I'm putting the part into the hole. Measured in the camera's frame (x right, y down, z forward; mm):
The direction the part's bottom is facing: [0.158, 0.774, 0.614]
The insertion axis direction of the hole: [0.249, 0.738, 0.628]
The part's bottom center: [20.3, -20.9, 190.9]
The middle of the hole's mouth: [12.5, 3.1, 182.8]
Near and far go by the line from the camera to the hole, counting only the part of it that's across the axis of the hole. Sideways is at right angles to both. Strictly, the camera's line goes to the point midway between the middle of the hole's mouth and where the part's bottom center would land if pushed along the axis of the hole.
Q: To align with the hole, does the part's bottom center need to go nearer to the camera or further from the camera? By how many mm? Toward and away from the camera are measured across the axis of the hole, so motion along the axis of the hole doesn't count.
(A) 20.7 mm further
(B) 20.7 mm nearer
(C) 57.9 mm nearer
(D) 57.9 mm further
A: B
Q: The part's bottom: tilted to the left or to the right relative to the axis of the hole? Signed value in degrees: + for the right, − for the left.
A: -5
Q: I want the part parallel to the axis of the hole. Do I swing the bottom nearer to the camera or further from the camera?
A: Further
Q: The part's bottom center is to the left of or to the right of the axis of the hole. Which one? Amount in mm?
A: Right, 12.6 mm
